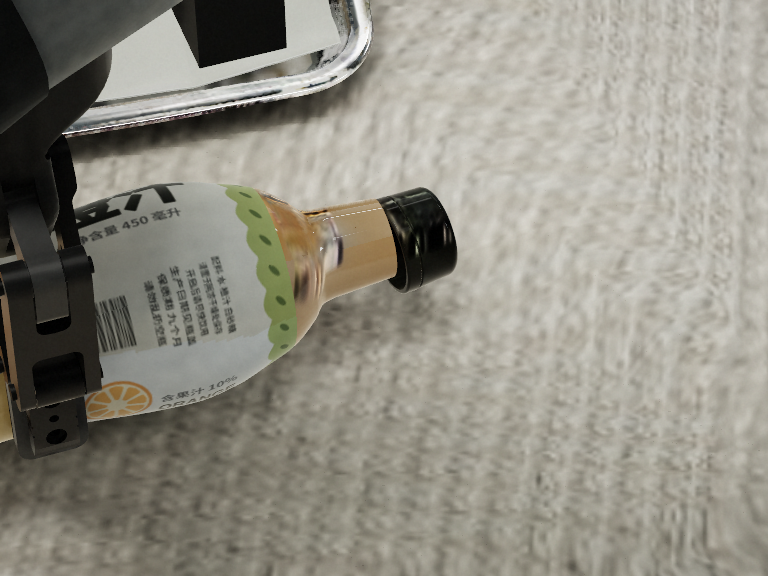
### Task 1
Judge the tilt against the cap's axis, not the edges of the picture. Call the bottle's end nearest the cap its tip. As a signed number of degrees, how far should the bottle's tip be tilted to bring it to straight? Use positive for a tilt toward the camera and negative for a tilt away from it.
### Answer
-3°
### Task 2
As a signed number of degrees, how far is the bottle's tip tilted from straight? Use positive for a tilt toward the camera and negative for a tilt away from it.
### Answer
+3°
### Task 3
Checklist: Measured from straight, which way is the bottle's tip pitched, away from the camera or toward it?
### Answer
The tip is pitched 3° toward the camera.
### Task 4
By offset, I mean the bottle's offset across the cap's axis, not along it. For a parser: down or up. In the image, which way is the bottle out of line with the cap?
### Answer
up
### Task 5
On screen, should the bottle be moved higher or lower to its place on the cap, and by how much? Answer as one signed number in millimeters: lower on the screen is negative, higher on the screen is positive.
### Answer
-4 mm
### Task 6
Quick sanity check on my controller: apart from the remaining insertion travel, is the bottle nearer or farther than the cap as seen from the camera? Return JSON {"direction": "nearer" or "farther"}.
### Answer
{"direction": "nearer"}
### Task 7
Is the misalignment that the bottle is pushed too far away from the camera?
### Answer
No
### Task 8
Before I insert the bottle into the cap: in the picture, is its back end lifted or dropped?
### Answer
Lifted
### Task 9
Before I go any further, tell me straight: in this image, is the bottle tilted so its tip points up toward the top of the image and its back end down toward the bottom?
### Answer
No
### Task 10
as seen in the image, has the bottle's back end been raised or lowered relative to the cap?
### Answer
it's been raised.
